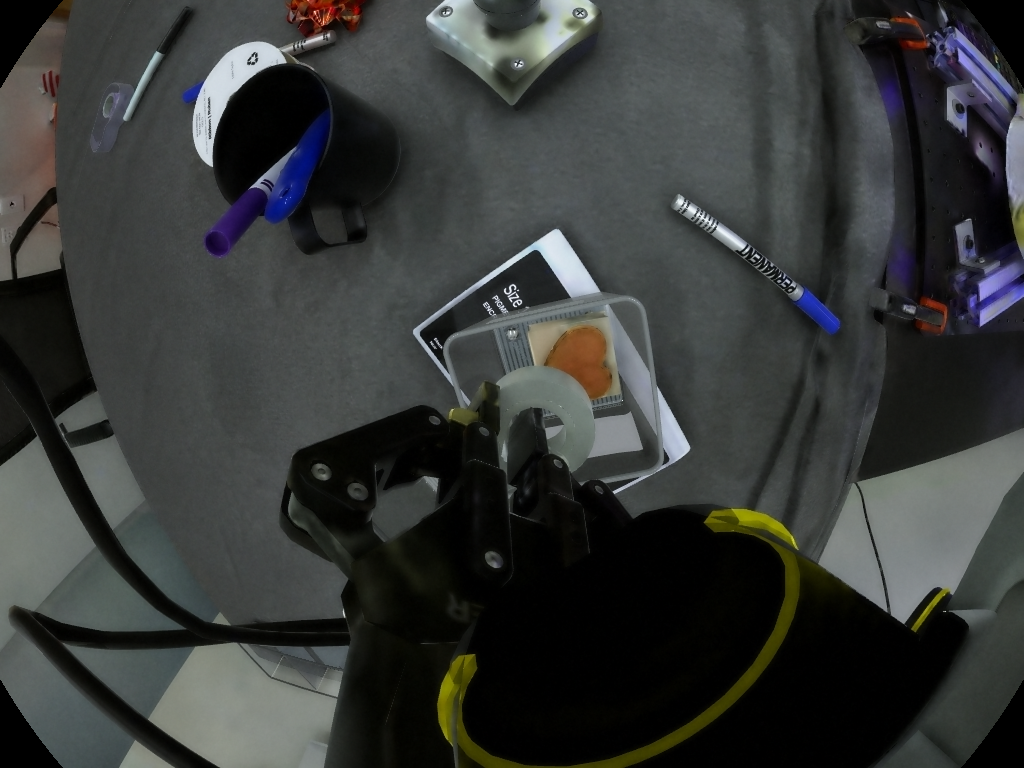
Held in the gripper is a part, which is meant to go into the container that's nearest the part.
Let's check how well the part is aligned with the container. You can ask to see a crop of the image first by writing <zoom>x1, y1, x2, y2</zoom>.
<zoom>370, 170, 780, 580</zoom>
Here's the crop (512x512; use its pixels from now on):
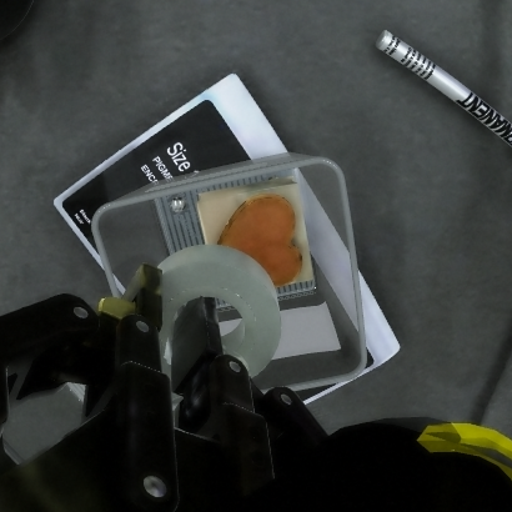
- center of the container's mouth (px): (237, 299)
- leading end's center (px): (210, 307)
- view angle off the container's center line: 26°
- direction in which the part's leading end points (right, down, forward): [0.10, -0.37, 0.92]
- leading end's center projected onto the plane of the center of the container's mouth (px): (210, 304)

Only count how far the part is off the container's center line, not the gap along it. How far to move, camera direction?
3 mm toward the camera.

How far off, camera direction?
3 mm too far from the camera.
